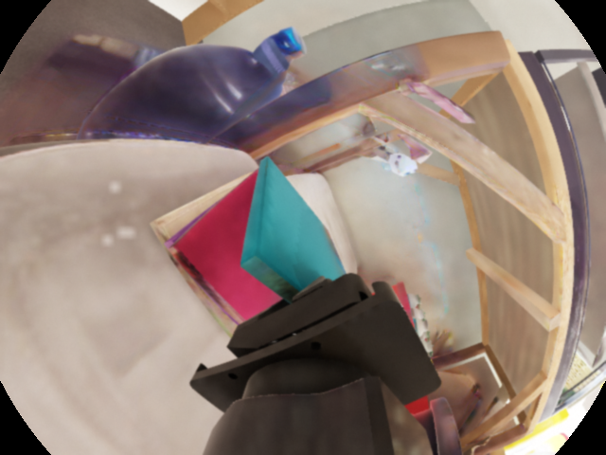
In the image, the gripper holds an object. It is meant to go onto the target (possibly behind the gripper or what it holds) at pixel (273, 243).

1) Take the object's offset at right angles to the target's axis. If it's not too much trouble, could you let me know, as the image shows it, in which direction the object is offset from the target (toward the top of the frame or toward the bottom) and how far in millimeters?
Toward the bottom of the frame, 9.1 mm
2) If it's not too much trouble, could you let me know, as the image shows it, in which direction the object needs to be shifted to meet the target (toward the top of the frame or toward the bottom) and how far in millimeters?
Toward the top of the frame, 9.1 mm
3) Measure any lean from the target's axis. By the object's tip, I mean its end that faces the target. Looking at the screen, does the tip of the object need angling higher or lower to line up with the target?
Higher
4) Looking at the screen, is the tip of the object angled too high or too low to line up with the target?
Too low
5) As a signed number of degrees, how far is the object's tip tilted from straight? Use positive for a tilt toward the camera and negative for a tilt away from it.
+6°
